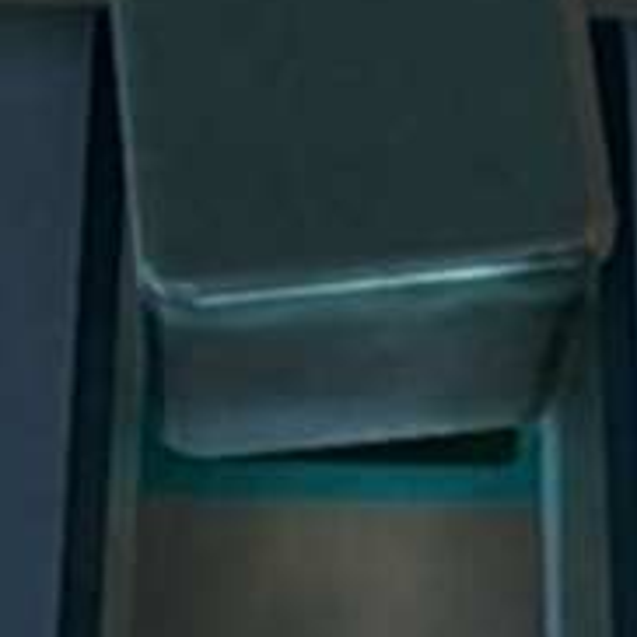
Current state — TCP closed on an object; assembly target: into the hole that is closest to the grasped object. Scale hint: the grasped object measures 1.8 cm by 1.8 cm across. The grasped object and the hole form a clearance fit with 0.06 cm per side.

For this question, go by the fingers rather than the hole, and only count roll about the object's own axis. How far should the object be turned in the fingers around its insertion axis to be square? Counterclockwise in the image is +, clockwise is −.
-7°
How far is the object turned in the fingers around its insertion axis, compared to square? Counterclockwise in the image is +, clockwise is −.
7°
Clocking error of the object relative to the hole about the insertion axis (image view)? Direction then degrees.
CCW 8 deg
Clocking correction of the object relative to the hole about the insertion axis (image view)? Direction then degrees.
CW 8 deg
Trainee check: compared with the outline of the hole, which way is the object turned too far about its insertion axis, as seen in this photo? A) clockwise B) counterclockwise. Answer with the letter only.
B
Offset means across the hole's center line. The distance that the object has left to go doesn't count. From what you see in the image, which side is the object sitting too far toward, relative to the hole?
The left
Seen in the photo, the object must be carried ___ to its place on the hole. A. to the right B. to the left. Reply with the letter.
A
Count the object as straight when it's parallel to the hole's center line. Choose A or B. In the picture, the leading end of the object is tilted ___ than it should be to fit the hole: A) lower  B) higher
A
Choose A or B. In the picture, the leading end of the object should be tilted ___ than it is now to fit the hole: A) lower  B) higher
B
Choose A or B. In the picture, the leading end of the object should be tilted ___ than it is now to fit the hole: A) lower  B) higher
B
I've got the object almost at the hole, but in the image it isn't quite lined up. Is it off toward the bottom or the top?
bottom
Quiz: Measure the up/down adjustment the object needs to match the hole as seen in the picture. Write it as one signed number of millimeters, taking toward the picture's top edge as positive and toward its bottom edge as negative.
+2.2 mm
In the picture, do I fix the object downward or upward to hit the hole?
Fix it upward in the picture.
